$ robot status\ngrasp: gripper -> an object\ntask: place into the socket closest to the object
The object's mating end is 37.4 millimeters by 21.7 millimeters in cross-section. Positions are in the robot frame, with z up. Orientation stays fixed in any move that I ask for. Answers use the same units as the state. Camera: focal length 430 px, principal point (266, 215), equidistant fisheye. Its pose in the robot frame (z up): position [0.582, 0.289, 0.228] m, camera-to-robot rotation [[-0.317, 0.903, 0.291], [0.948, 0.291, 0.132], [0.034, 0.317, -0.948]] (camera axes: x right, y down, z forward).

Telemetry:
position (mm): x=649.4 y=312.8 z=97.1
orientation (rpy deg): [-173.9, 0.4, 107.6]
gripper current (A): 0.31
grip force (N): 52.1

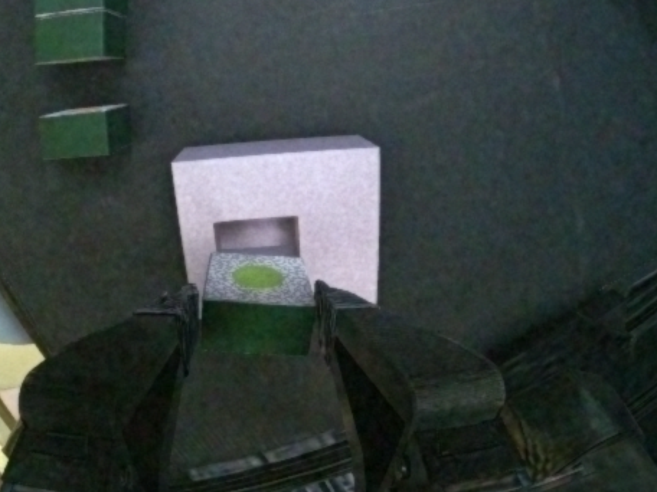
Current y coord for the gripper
312.8
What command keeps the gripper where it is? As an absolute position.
x=649.4 y=312.8 z=97.1
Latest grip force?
52.1 N
